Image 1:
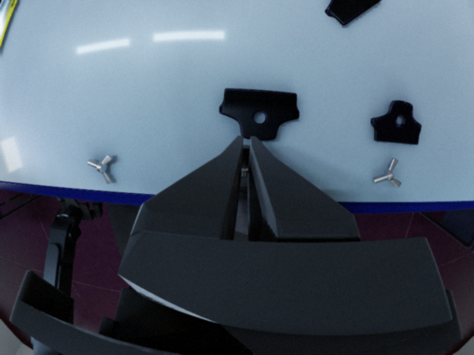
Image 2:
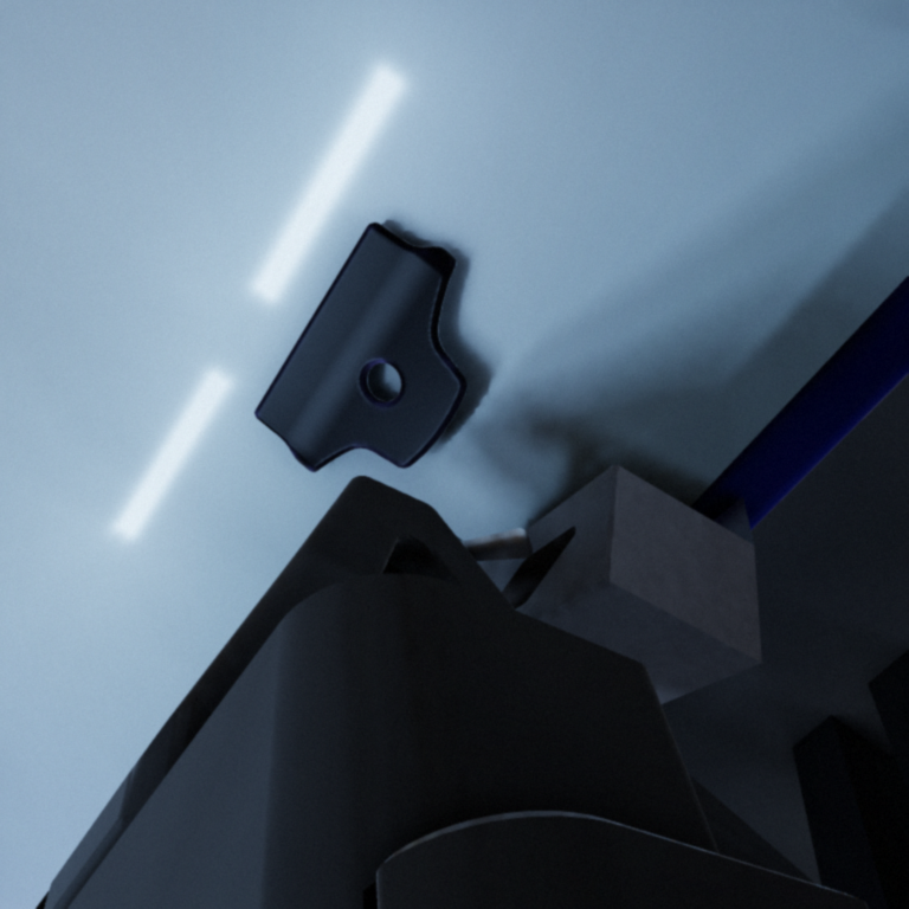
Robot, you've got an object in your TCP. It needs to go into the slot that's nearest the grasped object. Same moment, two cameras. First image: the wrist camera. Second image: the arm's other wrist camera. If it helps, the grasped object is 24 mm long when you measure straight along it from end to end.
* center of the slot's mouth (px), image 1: (254, 190)
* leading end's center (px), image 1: (243, 184)
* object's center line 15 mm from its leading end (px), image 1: (244, 161)
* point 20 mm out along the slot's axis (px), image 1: (257, 160)
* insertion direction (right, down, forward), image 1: [-0.03, 0.79, 0.61]
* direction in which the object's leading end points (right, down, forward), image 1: [-0.04, 0.82, 0.57]
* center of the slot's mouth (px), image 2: (525, 580)
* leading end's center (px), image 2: (497, 588)
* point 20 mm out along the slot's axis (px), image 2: (414, 523)
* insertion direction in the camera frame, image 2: [0.84, 0.46, 0.29]
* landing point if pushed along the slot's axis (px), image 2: (500, 590)
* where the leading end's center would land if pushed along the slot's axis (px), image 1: (243, 185)
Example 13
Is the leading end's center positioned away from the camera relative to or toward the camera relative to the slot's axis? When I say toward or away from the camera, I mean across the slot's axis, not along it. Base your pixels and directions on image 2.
away
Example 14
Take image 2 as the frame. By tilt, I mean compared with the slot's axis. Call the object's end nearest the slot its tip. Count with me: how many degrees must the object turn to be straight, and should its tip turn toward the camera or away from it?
2 degrees, away from the camera.
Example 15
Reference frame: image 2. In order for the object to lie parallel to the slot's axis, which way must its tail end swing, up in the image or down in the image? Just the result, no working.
down
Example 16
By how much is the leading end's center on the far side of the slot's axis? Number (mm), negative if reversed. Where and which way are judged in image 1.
4
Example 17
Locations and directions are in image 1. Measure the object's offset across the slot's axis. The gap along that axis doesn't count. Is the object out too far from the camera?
Yes
